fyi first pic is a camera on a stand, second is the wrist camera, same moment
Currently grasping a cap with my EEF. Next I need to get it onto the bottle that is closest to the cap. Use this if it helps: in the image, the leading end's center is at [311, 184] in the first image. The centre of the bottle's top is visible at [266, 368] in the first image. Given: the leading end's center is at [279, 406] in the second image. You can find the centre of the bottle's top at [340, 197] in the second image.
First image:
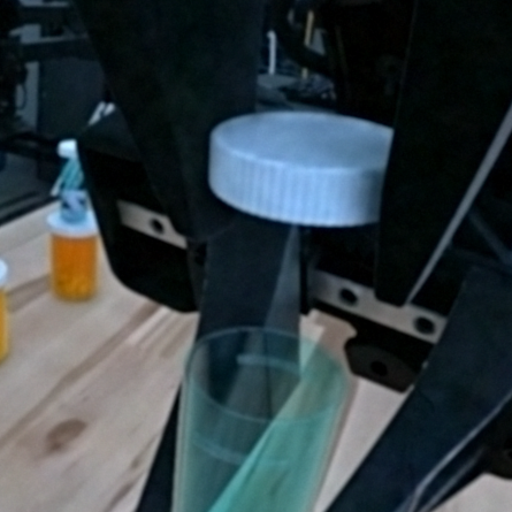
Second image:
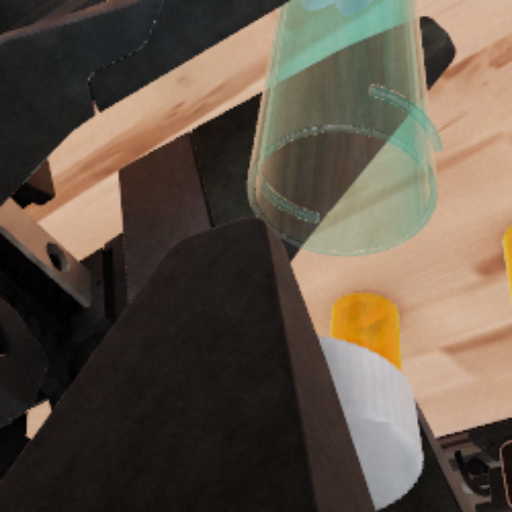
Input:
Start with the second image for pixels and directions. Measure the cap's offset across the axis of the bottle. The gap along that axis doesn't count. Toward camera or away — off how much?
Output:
4.5 mm away from the camera.
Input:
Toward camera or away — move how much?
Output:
4.5 mm toward the camera.
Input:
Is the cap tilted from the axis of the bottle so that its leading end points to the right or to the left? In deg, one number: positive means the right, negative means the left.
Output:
-7
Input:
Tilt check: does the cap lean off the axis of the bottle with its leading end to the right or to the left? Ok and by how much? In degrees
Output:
7° left
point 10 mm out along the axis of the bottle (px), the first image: [278, 305]
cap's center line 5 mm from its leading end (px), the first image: [314, 147]
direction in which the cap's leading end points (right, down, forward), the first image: [-0.04, 0.89, 0.45]
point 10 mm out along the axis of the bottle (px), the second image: [337, 263]
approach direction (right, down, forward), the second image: [0.13, -0.64, 0.76]
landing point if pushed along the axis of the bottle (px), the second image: [298, 218]
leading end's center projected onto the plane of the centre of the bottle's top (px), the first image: [280, 345]
